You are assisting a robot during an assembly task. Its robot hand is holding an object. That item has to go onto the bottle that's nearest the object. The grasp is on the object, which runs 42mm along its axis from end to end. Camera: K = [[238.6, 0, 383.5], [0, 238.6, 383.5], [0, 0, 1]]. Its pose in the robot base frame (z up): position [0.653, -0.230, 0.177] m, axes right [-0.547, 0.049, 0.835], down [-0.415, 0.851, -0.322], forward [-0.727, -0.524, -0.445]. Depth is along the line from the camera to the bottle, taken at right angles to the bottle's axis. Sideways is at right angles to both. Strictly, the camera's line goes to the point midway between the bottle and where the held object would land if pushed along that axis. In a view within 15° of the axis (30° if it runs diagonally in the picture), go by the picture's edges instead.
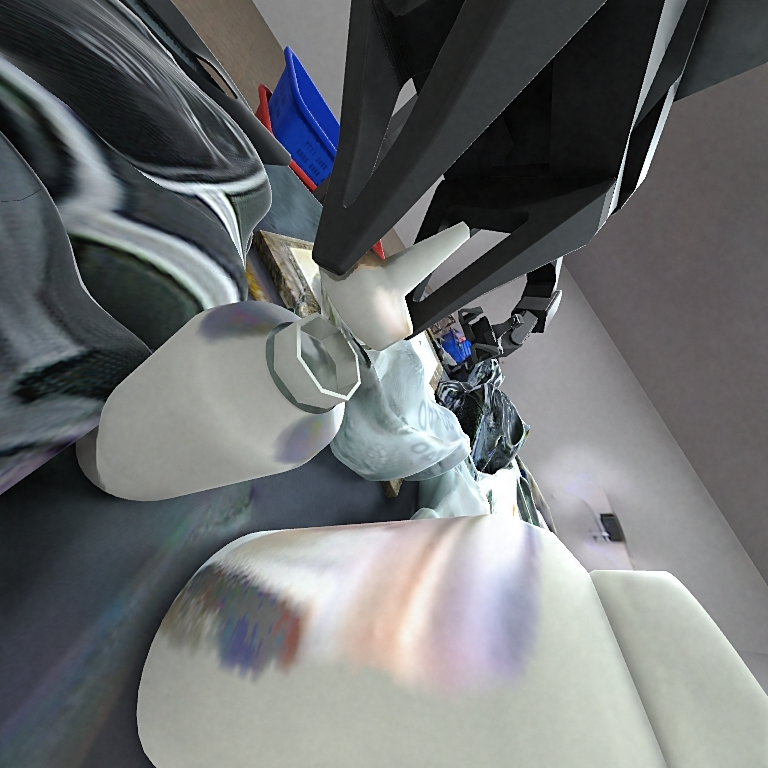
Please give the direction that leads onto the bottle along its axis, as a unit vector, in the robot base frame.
[0.00, 0.00, -1.00]
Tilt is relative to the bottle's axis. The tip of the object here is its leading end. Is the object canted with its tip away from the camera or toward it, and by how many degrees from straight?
Tip toward the camera, 6°
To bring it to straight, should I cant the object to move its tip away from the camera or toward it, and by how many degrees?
Tip away from the camera, 6°
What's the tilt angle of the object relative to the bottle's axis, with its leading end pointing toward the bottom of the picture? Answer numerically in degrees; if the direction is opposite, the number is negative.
3
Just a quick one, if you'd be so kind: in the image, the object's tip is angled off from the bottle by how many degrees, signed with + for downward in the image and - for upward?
+3°
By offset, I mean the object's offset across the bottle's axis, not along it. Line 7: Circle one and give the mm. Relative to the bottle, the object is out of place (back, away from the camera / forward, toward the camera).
Back, away from the camera, 13.1 mm
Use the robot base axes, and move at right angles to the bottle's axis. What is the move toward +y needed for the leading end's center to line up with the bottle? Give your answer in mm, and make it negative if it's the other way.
17.1
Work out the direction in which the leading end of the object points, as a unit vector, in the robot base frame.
[0.02, 0.12, -0.99]
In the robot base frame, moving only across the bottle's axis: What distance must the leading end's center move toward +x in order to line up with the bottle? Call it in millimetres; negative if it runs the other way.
-1.0
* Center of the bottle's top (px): (332, 355)
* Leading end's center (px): (355, 305)
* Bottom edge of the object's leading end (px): (382, 350)
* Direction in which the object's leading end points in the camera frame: [-0.83, 0.41, 0.37]
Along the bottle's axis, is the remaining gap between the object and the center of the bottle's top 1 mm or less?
No
